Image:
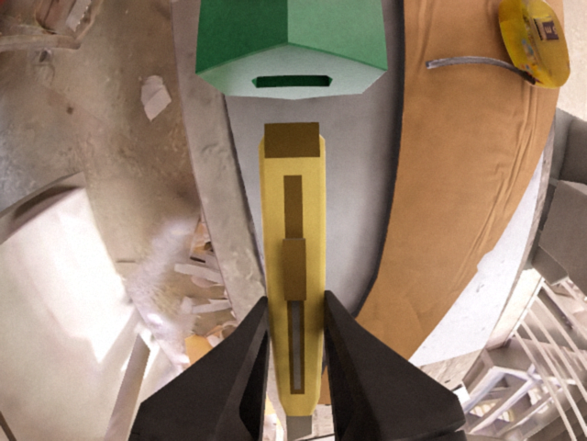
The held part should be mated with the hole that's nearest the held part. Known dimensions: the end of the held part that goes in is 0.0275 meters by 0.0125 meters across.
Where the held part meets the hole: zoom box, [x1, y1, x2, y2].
[90, 10, 450, 370]
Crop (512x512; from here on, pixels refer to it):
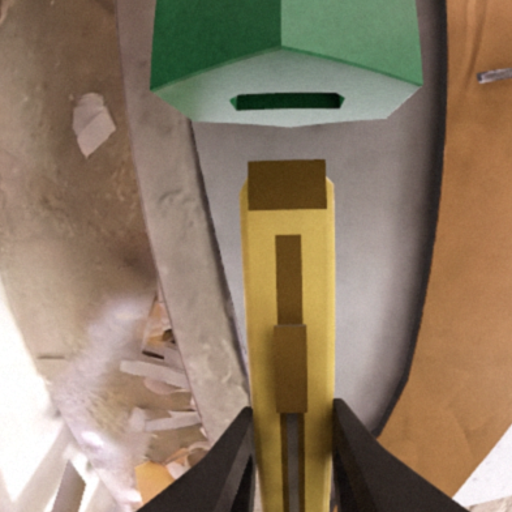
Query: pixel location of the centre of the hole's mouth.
(287, 101)
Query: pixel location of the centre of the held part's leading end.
(286, 166)
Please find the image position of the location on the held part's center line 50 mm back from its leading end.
(290, 333)
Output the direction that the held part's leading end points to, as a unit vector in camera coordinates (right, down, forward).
[-0.02, -1.00, -0.08]
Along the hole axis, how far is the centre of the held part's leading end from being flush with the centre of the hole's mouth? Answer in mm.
19.9 mm
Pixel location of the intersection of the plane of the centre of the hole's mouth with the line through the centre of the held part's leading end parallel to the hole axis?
(286, 102)
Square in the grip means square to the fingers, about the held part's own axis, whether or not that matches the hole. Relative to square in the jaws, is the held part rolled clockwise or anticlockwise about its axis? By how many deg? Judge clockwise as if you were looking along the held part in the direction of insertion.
0°
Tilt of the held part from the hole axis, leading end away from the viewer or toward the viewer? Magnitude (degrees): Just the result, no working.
away, 11°
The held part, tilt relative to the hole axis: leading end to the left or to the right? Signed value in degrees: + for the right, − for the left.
-1
